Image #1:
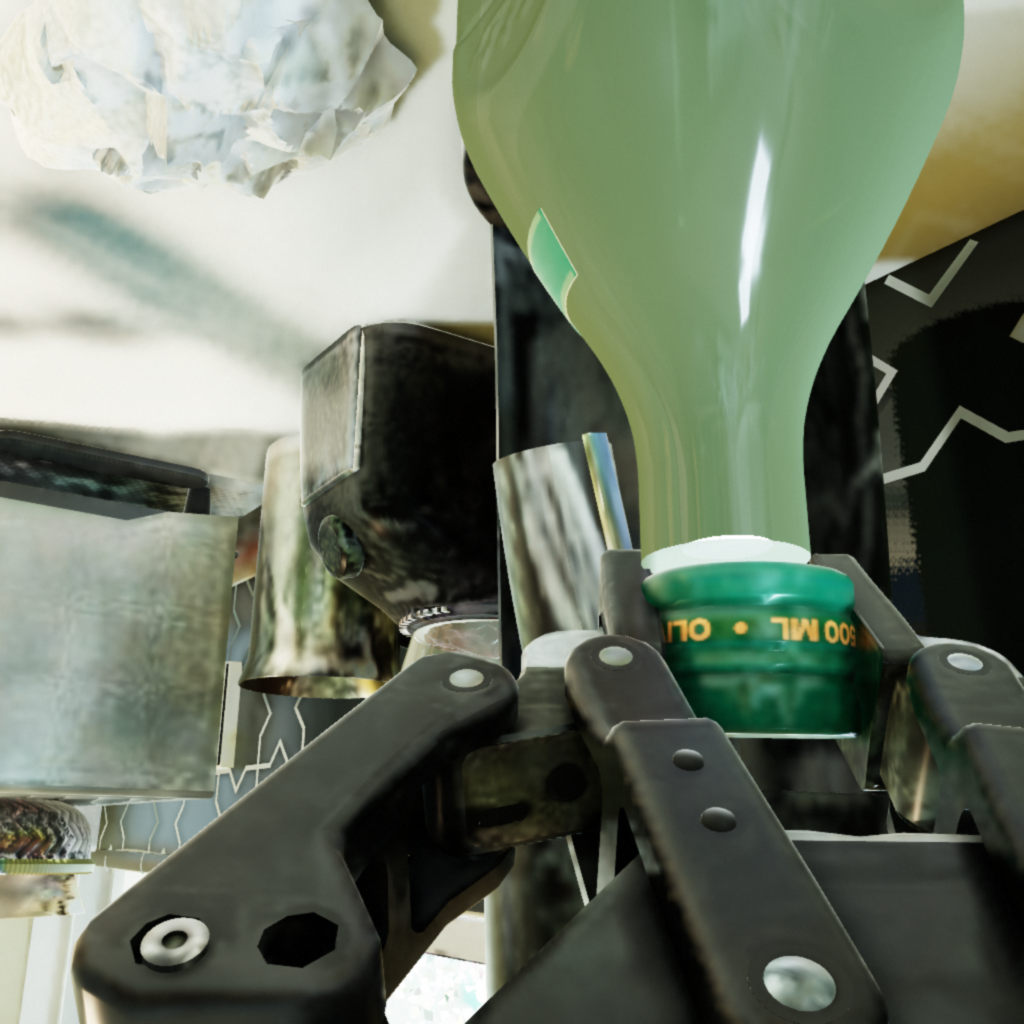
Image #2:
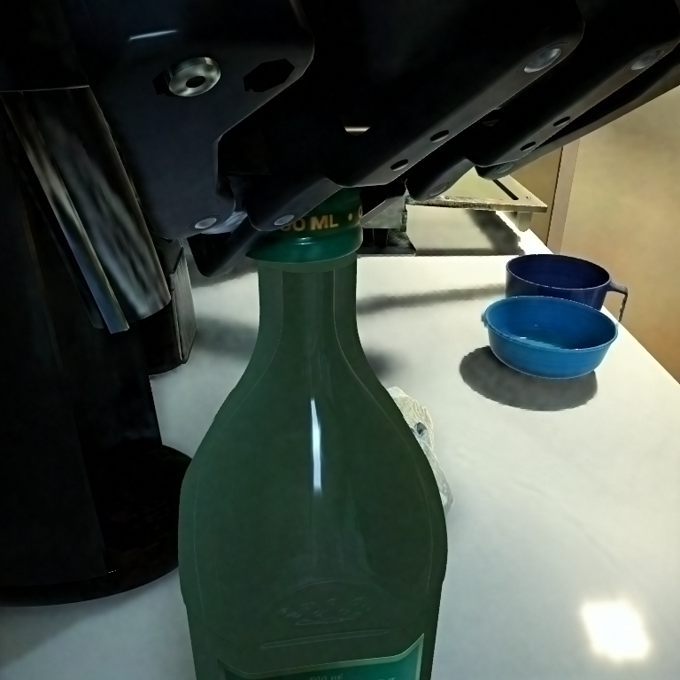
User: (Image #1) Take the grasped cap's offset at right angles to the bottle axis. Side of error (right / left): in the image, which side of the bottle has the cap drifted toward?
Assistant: Right
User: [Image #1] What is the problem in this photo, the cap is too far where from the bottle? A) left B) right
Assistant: B
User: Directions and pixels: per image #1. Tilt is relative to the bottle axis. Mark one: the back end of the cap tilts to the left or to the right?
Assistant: left
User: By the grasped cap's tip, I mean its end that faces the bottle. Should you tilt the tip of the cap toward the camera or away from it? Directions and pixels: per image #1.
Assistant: away
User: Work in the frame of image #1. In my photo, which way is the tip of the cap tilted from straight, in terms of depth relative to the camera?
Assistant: Toward the camera
